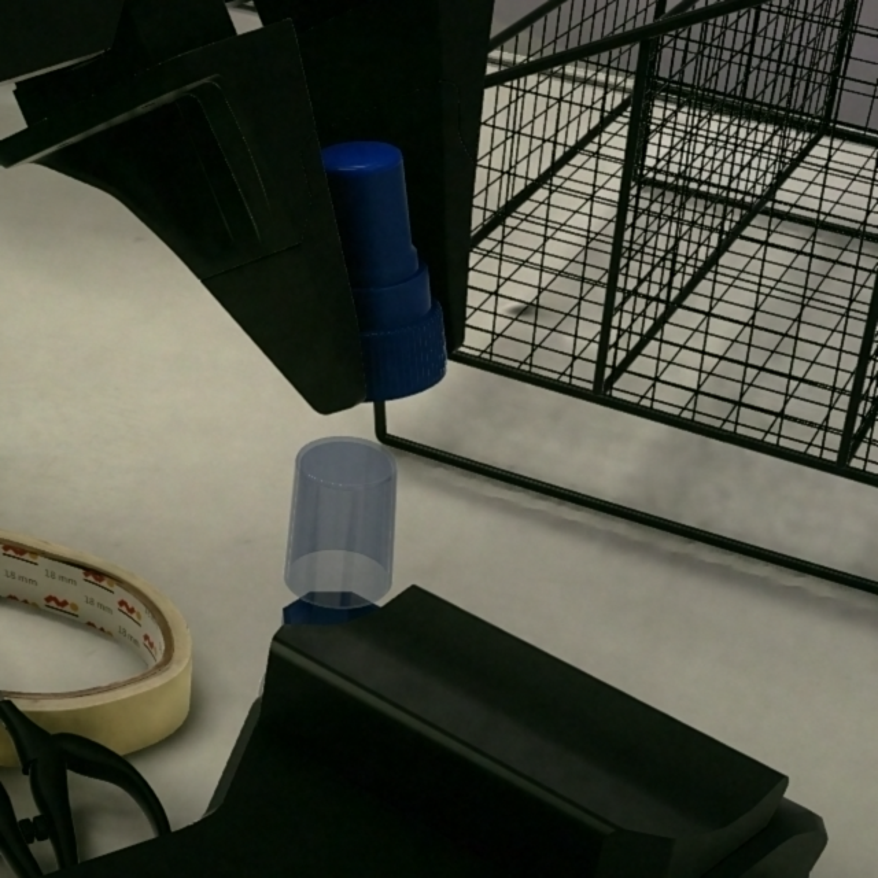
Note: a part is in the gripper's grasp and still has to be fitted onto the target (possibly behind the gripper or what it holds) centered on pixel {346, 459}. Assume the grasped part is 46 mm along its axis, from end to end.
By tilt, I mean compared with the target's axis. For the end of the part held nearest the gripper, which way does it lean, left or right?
left
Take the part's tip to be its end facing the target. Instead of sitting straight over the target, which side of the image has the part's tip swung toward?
Right
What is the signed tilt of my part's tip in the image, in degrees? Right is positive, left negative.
9°
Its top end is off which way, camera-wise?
Away from the camera.
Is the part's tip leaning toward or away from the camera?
It's leaning toward the camera.
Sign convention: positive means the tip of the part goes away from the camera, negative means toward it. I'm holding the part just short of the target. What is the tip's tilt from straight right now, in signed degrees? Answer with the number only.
-6
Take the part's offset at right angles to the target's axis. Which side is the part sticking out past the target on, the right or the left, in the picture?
right
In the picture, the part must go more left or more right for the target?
More left
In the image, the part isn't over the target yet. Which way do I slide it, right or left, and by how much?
Left, 4.5 mm
